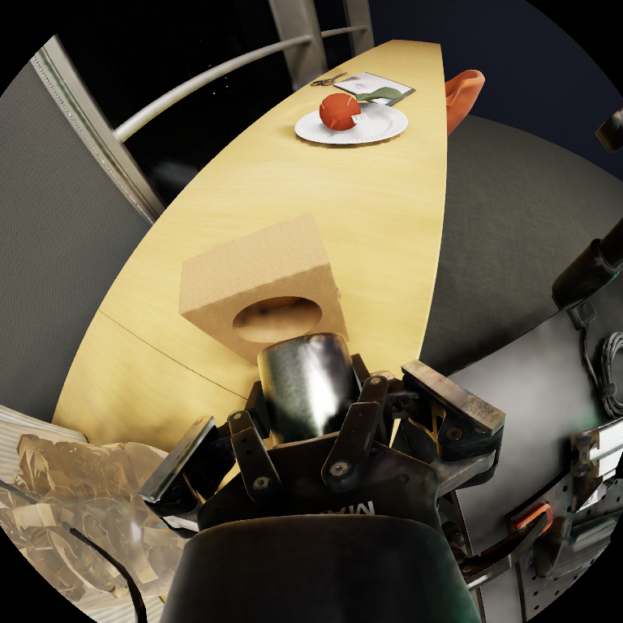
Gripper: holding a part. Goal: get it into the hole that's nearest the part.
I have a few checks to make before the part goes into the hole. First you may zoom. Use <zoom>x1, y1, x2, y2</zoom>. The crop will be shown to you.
<zoom>180, 280, 390, 490</zoom>
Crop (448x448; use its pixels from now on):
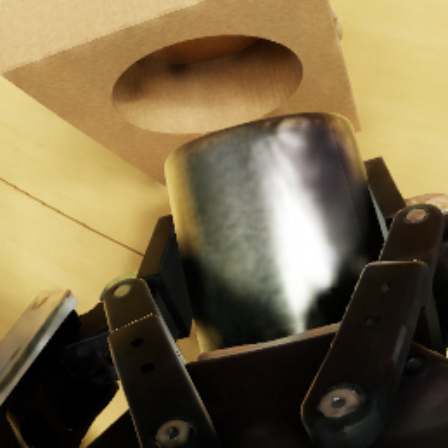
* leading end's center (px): (256,140)
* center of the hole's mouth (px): (208,91)
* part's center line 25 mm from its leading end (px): (276,222)
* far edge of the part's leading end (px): (257,156)
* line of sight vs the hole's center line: 62°
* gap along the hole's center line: 17.7 mm
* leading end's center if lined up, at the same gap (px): (218,144)
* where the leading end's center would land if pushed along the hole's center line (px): (245,88)
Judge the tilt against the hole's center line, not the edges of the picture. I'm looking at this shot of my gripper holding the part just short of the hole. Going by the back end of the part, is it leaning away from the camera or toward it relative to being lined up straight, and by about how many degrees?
Away from the camera, 11°
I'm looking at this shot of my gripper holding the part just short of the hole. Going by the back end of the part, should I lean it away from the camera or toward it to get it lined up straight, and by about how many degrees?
Toward the camera, 11°
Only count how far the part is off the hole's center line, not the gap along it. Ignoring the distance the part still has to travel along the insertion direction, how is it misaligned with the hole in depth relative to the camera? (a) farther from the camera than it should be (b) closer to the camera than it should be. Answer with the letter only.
a
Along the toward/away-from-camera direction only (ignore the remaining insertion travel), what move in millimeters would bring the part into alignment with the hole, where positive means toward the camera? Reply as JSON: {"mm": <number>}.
{"mm": 2.9}
